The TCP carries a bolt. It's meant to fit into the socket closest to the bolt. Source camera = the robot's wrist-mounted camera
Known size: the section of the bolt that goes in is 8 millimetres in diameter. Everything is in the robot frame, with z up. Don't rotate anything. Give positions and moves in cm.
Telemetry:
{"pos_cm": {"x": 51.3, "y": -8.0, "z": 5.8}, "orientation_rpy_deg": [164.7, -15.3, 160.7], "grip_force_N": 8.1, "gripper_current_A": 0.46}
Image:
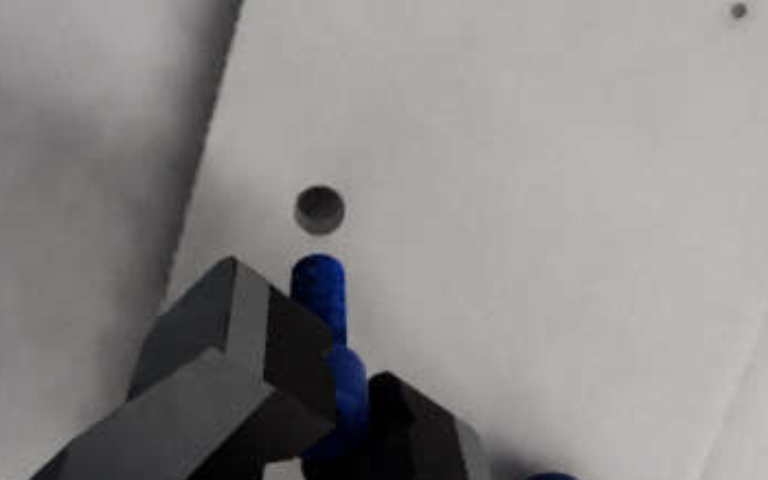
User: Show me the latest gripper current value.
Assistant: 0.46 A
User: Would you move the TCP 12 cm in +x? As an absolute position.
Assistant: {"x": 63.3, "y": -8.0, "z": 5.8}
